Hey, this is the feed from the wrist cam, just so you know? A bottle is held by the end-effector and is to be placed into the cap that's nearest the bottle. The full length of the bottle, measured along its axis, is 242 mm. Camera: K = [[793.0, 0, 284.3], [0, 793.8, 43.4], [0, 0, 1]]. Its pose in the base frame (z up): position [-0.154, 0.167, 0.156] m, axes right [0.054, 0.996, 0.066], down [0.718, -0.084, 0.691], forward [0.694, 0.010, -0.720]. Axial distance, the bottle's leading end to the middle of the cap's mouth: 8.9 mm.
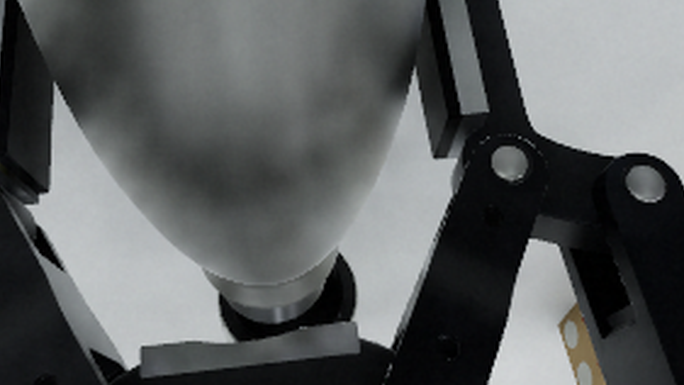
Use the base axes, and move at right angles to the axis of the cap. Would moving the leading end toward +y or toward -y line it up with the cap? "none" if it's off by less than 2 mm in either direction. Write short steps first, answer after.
Move to the right ≈ 3.7 mm, along [0.00, 1.00, -0.04]
Move away from the viewer ≈ -2.2 mm, along [-0.01, -0.04, -1.00]
y: 3.7 × 1.0 + -2.2 × -0.04 = 3.8 mm
Answer: +y

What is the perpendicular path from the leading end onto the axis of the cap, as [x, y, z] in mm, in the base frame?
[0.0, 3.8, 2.0]

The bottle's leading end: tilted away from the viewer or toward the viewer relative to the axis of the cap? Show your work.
If it were straight, the bottle would be seen about 30° from end-on
It's seen about 25° from end-on
Its back end leans 30 - 25 = 5° toward the viewer, so its leading end points away from the viewer
Answer: Away

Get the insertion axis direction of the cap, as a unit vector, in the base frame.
[1.00, 0.00, -0.01]

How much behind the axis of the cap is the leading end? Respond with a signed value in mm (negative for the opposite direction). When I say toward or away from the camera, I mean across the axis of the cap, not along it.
2.2

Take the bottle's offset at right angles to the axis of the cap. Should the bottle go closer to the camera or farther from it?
Closer

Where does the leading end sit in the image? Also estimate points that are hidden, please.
(272, 269)

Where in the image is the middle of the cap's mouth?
(287, 289)

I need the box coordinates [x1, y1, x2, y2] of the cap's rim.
[232, 241, 342, 343]

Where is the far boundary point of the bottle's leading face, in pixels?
(267, 221)

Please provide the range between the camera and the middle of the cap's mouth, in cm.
25.1 cm

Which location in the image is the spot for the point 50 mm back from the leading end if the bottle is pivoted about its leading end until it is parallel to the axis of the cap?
(259, 168)

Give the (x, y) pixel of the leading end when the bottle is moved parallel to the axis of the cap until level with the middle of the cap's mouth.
(274, 284)
